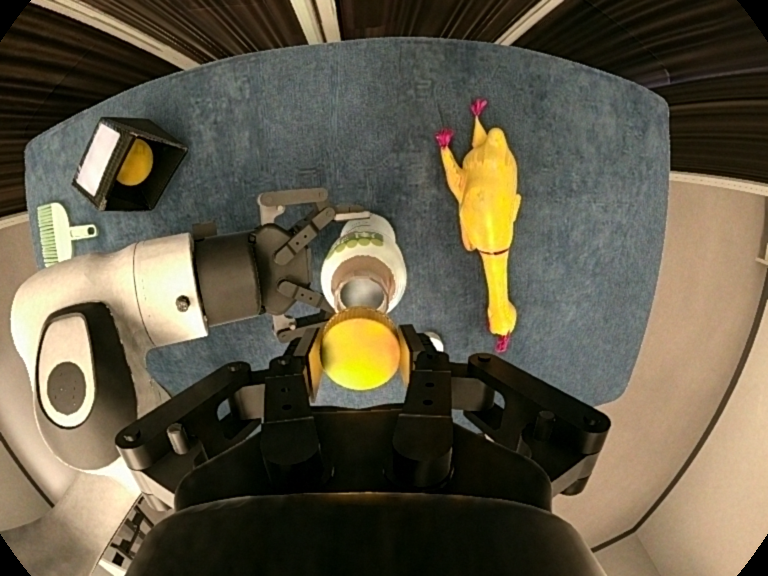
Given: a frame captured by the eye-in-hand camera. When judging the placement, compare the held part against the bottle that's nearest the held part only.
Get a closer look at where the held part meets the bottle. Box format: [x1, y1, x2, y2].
[280, 200, 460, 380]
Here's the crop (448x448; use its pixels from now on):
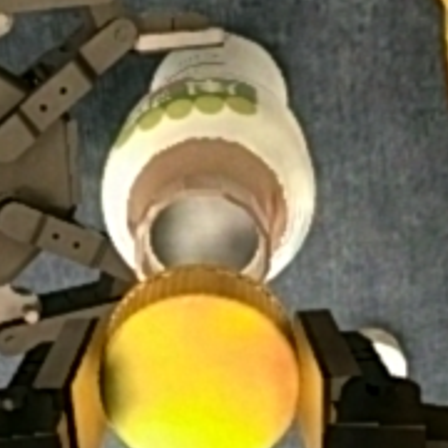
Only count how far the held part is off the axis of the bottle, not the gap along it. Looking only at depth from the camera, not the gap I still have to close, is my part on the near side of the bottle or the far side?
It's on the far side.
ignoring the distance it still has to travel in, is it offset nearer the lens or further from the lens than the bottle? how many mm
further from the lens, 8.7 mm
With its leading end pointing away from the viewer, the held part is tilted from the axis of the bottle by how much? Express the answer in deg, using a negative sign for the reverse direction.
3
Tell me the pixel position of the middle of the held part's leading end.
x=200, y=351
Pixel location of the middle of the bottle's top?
x=202, y=255
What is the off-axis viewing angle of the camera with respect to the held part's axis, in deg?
26
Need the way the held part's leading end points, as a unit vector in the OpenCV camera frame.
[-0.06, -0.27, 0.96]
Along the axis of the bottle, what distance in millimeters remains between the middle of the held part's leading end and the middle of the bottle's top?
32.0 mm
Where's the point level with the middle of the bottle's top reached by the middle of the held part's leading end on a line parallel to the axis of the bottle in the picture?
x=202, y=288
